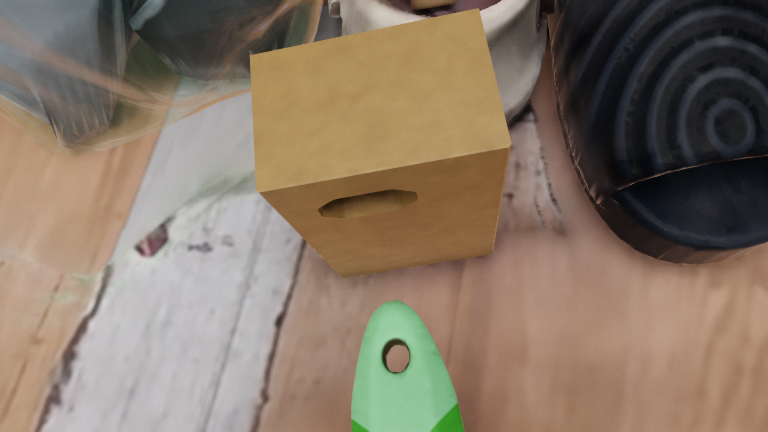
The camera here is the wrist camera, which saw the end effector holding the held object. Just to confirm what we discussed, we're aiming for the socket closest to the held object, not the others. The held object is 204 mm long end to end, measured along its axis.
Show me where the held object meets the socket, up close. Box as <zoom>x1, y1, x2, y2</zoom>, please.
<zoom>150, 30, 550, 430</zoom>
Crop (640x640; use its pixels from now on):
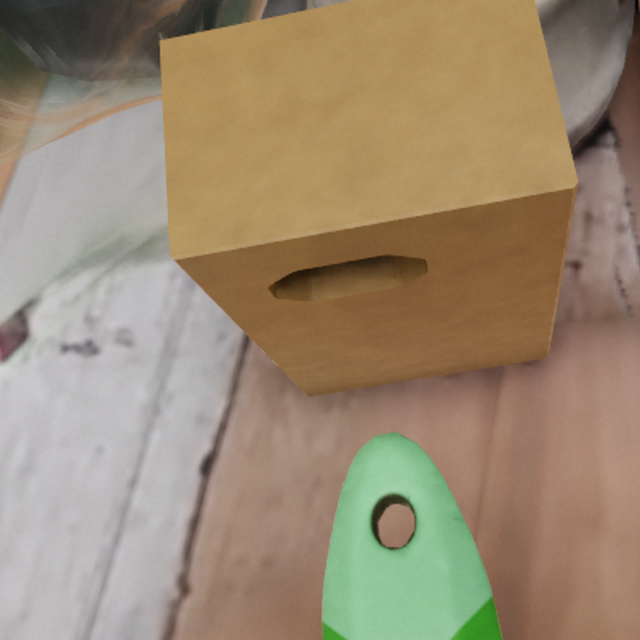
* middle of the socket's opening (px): [348, 279]
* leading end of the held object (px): [386, 436]
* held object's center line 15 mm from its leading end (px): [397, 524]

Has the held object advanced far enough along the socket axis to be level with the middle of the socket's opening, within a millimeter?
no
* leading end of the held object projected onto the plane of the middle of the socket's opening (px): [364, 270]

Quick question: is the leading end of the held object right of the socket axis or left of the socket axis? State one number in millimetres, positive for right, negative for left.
3.1

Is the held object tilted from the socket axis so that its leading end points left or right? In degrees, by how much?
1° right

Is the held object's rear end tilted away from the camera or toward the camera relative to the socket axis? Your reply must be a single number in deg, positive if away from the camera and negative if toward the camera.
-9

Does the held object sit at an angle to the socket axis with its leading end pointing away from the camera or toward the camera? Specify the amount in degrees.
9° away

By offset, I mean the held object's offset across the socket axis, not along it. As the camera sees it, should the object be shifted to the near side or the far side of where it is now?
the far side

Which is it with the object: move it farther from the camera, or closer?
Move it farther from the camera, 3.4 mm.
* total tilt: 9°
